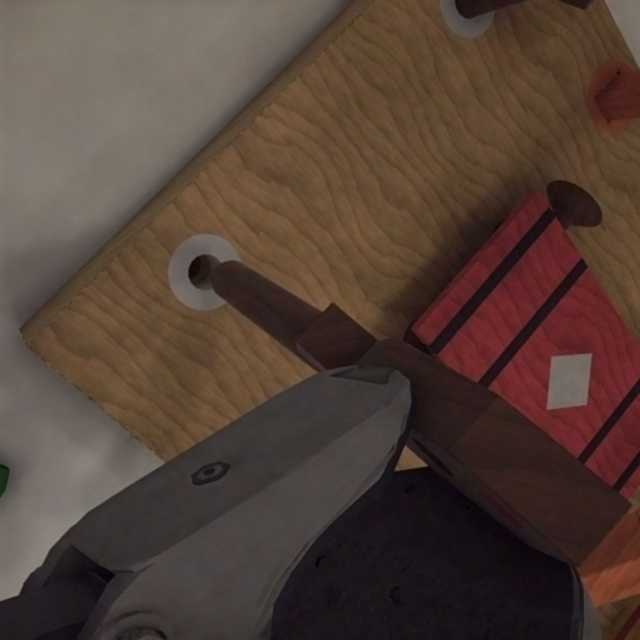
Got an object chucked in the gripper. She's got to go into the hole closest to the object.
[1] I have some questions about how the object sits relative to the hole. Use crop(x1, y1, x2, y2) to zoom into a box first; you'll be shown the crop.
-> crop(120, 190, 290, 360)
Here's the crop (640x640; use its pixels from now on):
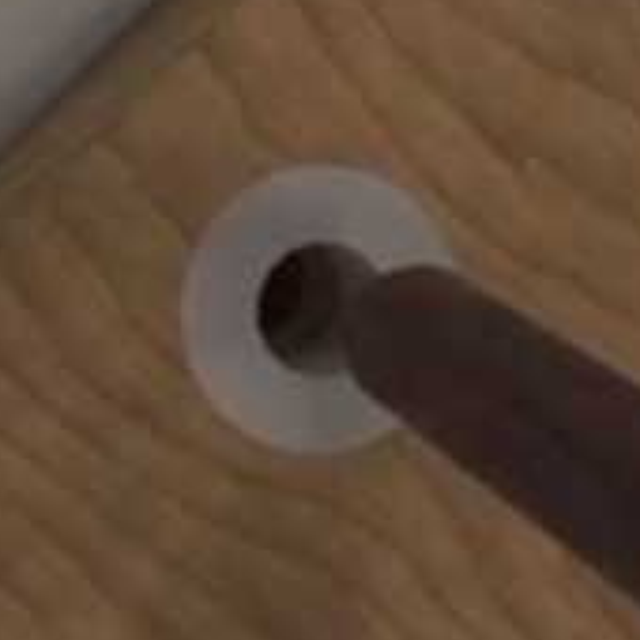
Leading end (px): (399, 326)
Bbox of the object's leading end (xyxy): [337, 263, 460, 389]
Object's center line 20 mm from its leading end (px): (494, 391)
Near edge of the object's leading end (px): (342, 306)
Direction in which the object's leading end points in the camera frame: [-0.43, -0.27, 0.86]
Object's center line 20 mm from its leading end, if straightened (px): (497, 361)
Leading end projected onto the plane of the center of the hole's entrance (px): (287, 287)

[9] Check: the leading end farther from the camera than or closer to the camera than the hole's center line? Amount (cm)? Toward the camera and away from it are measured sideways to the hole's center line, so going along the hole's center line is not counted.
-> 0.35 cm closer

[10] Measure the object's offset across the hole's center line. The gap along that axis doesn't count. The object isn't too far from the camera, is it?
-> No, it isn't.

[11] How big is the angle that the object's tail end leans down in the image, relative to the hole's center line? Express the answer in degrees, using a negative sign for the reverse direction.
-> 6

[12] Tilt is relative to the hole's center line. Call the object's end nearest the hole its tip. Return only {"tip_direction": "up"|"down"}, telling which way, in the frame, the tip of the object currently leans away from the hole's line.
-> {"tip_direction": "up"}

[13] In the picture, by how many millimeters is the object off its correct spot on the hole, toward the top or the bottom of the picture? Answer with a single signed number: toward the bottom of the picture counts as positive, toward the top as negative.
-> -0.8 mm

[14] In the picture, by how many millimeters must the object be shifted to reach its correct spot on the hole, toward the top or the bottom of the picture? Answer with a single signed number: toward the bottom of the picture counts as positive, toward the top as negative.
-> +0.8 mm
